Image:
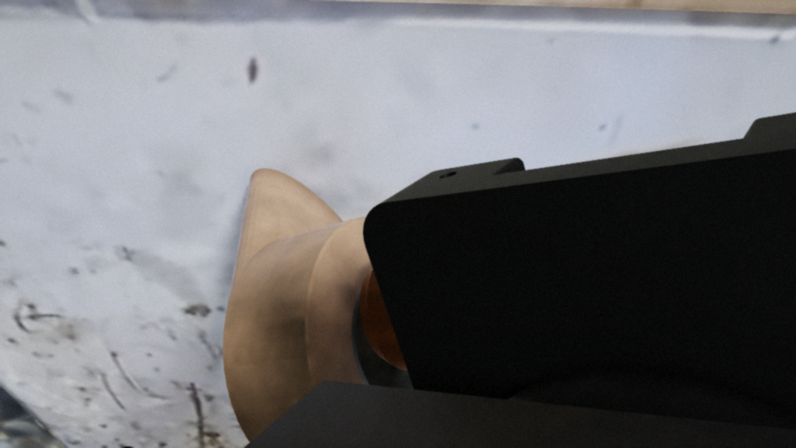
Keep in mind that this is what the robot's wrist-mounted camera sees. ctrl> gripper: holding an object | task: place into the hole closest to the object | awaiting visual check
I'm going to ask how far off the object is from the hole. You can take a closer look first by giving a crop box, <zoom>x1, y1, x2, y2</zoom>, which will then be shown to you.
<zoom>220, 120, 500, 400</zoom>
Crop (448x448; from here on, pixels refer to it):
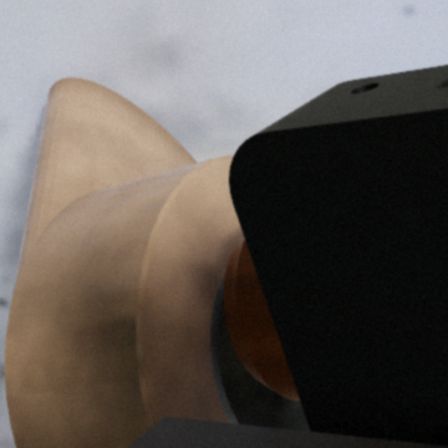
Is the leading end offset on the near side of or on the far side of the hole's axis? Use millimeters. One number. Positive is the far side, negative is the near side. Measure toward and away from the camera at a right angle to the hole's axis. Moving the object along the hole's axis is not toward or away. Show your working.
Leading end at (270, 307), hole at (274, 354)
Gap along the axis ≈ 8.9 mm
Pushed straight in, it lands at (233, 313)
Its miss has a component of 33.8 px to the near side
Scale that way ≈ 2.76 px/mm
Offset = 33.8 / 2.76 = 12.2 mm
Final answer: -12.2
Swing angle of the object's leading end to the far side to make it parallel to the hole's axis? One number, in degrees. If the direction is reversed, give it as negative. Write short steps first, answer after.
Leading end at (270, 307)
10 mm back along its center line: (313, 301)
If it were straight, that would be at (314, 300)
The difference has a component of 0.5 px to the near side
At about 2.68 px/mm, that's 0.5 / 2.68 = 0.2 mm
Its tail end leans asin(0.2 / 10) = 1° that way, so its leading end points to the far side
Final answer: -1
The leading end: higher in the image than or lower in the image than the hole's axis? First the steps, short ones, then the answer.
Leading end at (270, 307), hole at (274, 354)
Gap along the axis ≈ 8.9 mm
Pushed straight in, it lands at (233, 313)
Its miss has a component of 46.3 px toward the top of the picture
Scale that way ≈ 4.96 px/mm
Offset = 46.3 / 4.96 = 9.3 mm
Final answer: Higher
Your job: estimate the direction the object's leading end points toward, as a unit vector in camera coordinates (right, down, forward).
[-0.83, 0.19, 0.53]
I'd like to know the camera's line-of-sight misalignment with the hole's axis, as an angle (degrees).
57°
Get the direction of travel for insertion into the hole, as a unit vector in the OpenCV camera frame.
[-0.83, 0.21, 0.51]
